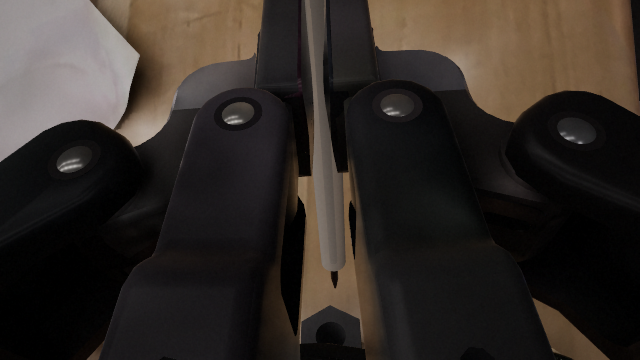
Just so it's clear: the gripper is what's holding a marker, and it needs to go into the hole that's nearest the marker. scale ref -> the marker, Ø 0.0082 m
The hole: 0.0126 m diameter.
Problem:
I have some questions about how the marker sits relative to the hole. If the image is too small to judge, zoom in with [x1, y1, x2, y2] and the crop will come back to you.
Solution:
[270, 210, 410, 350]
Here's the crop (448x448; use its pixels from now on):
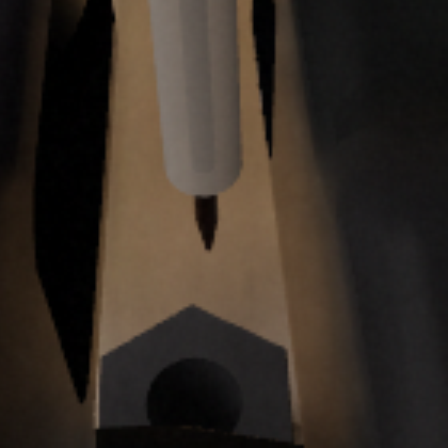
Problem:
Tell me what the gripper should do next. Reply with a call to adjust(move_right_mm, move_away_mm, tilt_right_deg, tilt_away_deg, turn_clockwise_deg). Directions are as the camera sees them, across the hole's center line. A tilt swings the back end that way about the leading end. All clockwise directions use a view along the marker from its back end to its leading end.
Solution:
adjust(-3.9, -1.7, -1, 0, 0)
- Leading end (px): [208, 248]
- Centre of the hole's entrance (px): [194, 402]
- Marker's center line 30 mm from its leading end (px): [198, 79]
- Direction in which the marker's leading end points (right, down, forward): [0.06, 0.73, 0.68]
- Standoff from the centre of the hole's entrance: 32.7 mm
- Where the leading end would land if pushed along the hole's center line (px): [222, 386]
